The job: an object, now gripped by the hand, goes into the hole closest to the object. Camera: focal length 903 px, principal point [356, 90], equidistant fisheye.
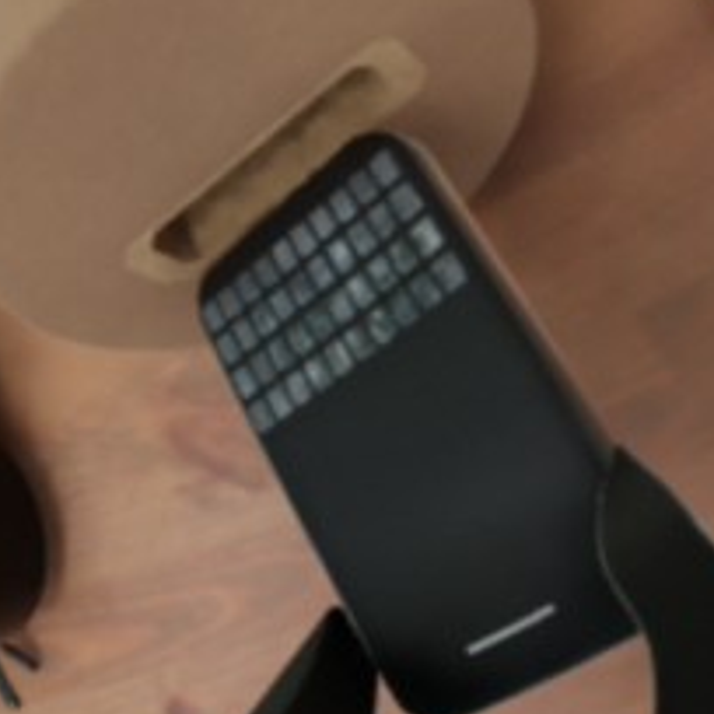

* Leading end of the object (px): [291, 207]
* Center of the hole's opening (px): [271, 170]
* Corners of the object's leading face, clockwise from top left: [192, 276], [362, 121], [397, 134], [231, 280]
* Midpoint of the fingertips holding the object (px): [495, 561]
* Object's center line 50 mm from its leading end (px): [414, 429]
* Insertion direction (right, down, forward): [-0.43, -0.65, 0.63]
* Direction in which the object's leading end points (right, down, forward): [-0.46, -0.73, 0.51]
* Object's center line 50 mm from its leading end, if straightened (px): [408, 420]
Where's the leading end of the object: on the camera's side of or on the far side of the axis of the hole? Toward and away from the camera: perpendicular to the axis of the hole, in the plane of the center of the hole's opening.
Far side
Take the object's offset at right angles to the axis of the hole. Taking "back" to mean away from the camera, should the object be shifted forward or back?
forward
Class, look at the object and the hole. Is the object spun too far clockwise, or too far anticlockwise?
anticlockwise
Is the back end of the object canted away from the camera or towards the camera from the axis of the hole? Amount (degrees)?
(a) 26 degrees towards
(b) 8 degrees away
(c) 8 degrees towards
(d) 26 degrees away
b
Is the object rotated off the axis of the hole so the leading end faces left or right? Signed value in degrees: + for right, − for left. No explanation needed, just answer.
0
